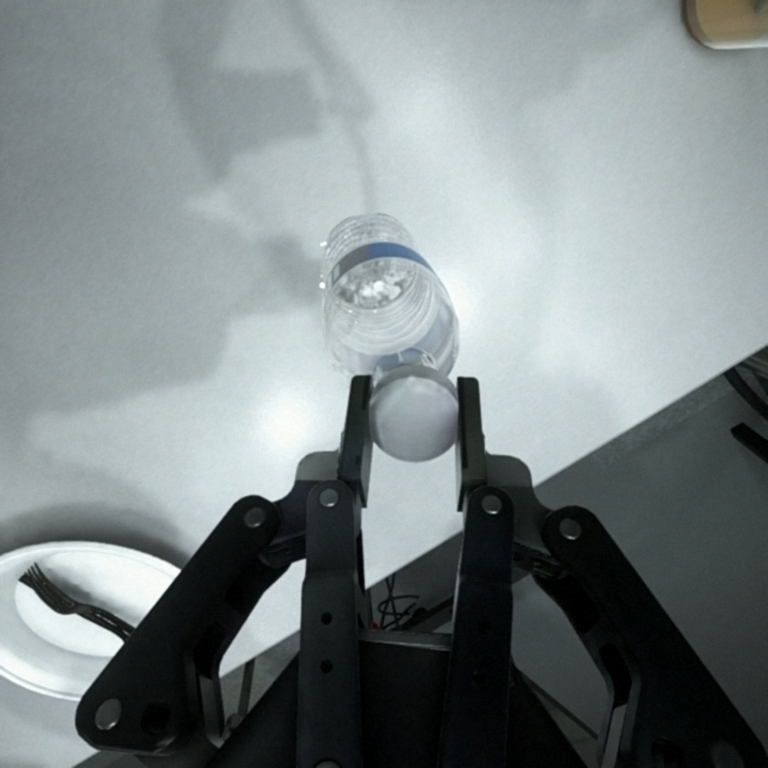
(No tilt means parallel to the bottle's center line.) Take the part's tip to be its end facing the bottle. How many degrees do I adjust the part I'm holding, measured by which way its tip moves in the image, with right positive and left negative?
-9°
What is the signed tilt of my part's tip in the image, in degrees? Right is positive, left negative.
9°
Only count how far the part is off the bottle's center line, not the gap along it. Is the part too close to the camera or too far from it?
Too close
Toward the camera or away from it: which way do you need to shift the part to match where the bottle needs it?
Away
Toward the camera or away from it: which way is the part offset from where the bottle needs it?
Toward
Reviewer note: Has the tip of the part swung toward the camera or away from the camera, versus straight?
The tip has swung 9° away from the camera.
